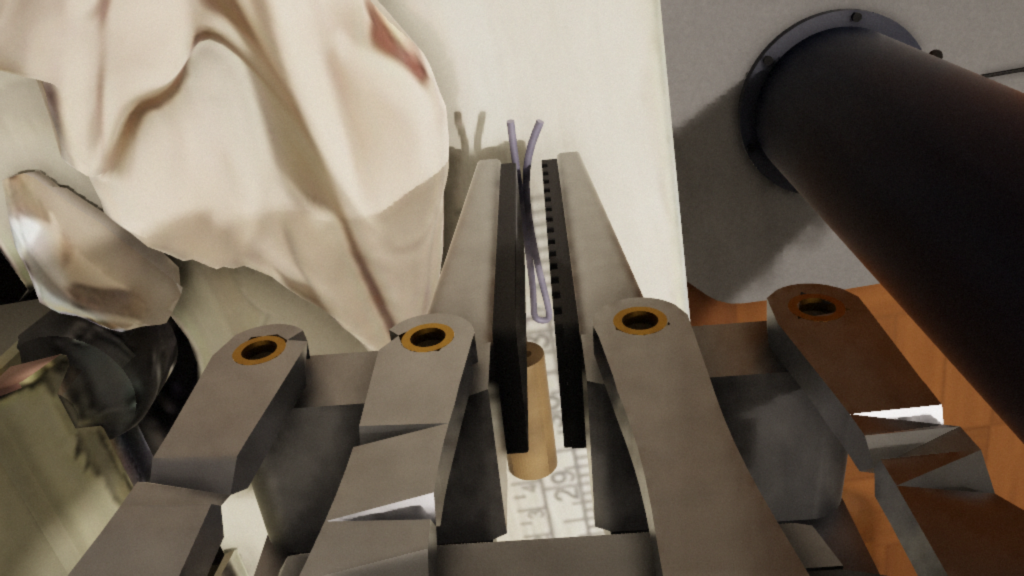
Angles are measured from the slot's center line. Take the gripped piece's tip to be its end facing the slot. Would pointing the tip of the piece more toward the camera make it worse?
No

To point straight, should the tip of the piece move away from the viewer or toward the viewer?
toward

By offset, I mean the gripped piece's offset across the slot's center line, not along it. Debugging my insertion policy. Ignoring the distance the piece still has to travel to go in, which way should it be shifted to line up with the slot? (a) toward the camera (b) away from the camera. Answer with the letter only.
a

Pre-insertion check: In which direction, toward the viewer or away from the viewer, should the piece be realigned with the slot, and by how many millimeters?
Toward the viewer, 8.9 mm

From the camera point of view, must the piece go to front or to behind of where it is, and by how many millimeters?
To front, 8.9 mm

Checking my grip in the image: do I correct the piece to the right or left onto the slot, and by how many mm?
Left, 6.6 mm

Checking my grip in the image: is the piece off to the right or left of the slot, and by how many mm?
Right, 6.6 mm

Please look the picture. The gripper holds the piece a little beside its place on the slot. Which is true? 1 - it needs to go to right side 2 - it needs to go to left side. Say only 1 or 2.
2
